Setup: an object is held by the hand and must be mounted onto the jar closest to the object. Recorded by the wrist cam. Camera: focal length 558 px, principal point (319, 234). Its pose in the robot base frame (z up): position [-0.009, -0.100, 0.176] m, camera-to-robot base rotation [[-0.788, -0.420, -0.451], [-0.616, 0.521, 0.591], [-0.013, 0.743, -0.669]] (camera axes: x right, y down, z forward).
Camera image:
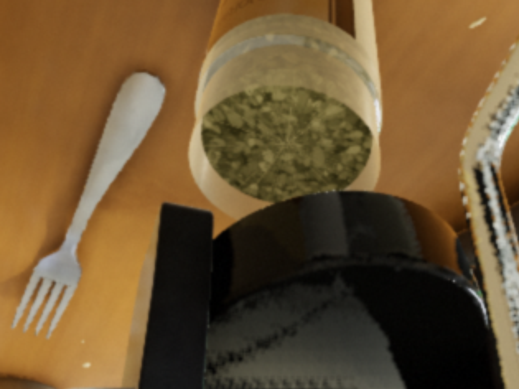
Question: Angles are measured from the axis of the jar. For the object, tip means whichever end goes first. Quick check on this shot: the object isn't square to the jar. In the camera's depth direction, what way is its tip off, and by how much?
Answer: Away from the camera, 2.4°

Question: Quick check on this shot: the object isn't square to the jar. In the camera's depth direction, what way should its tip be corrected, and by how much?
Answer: Toward the camera, 2.4°

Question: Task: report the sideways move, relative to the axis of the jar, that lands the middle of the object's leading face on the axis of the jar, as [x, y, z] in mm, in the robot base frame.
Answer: [5.2, 7.7, 0.0]

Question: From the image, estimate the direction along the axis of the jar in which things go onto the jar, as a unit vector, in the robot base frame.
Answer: [0.00, 0.00, -1.00]

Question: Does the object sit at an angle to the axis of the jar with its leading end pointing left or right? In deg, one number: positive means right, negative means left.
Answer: -8.4

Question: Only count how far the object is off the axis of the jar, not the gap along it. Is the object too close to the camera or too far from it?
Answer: Too close

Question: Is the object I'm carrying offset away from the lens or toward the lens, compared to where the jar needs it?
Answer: It's offset toward the lens.

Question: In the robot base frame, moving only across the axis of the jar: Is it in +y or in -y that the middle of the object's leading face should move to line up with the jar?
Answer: +y

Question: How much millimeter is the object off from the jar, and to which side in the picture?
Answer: 8.7 mm to the right

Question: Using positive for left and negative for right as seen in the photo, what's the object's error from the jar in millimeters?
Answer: -8.7 mm

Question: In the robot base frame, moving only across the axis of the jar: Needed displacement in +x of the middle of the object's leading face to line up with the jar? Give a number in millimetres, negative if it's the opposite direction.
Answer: 5.2

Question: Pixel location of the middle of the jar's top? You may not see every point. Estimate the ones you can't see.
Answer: (286, 144)

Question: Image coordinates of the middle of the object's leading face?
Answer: (327, 294)

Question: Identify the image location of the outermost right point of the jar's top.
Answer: (372, 148)

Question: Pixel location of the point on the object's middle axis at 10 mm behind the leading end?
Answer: (337, 346)

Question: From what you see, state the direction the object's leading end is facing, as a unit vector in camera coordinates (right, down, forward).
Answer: [-0.14, -0.71, 0.69]

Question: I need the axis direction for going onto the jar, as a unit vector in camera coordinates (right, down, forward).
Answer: [0.01, -0.74, 0.67]

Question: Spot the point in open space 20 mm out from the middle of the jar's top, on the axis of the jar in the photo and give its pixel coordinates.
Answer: (281, 210)

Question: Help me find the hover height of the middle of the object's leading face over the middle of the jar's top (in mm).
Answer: 41.8 mm

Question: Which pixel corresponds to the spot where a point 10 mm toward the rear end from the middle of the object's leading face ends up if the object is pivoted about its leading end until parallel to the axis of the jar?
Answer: (327, 348)

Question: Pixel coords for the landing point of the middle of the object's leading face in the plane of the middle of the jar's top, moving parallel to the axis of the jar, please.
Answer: (328, 133)

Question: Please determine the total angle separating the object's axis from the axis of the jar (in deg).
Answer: 8.8 degrees
